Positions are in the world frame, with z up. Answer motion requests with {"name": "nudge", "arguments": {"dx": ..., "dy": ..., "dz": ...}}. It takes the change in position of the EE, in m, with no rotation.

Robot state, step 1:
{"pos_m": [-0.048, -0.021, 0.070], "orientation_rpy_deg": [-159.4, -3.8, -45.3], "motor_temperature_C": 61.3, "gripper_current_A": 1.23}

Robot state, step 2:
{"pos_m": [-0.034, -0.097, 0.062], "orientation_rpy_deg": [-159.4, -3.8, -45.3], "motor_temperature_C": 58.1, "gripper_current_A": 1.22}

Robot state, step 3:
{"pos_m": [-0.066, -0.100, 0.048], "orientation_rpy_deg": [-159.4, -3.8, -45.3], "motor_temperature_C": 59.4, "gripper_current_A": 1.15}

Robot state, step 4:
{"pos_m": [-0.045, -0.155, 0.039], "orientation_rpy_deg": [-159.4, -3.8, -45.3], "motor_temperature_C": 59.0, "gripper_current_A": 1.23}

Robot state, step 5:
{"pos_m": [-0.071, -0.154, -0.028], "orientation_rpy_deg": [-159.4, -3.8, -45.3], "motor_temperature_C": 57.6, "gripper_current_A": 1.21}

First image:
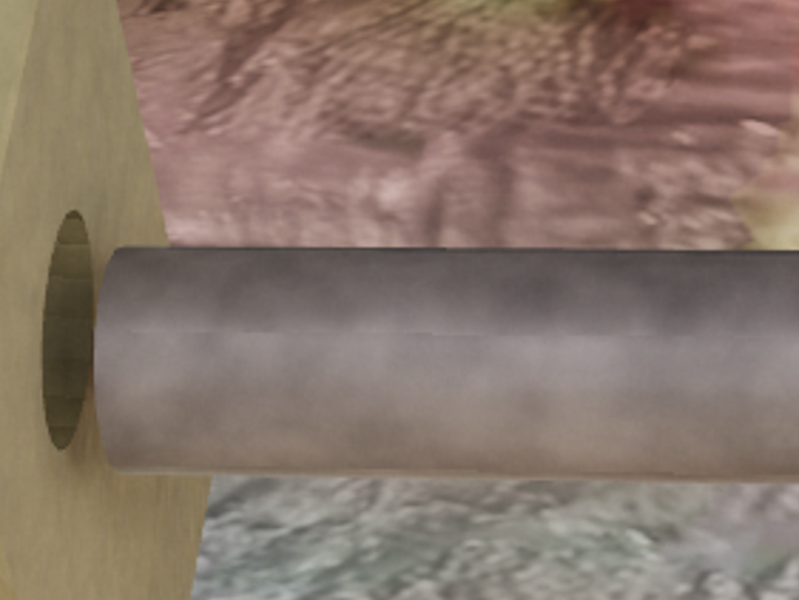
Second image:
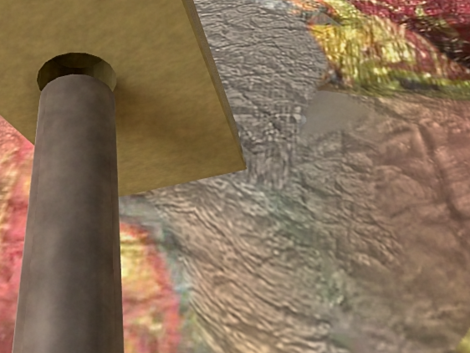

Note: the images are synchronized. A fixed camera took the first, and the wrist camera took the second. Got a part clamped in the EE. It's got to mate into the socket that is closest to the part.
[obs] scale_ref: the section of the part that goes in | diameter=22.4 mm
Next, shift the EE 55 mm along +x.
{"name": "nudge", "arguments": {"dx": 0.055, "dy": 0.000, "dz": 0.000}}
